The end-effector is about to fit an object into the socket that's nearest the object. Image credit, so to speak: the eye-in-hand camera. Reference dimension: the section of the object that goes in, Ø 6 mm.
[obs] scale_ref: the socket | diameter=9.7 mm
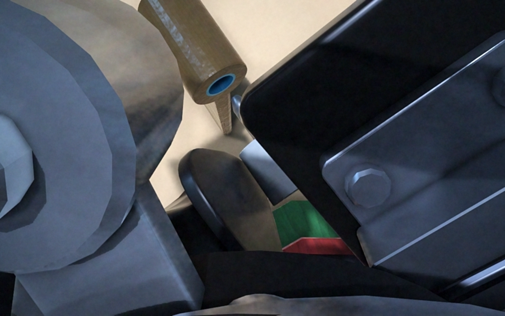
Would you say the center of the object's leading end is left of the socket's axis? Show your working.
Leading end at (234, 96), socket at (220, 85)
Gap along the axis ≈ 6.2 mm
Pushed straight in, it lands at (224, 82)
Its miss has a component of 4.4 px right
Scale that way ≈ 2.96 px/mm
Offset = 4.4 / 2.96 = 1.5 mm
Answer: no
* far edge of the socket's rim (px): (224, 89)
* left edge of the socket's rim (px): (209, 93)
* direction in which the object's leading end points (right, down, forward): [-0.56, -0.81, 0.14]
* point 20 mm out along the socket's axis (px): (253, 132)
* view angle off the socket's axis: 68°
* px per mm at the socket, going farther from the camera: 1.2
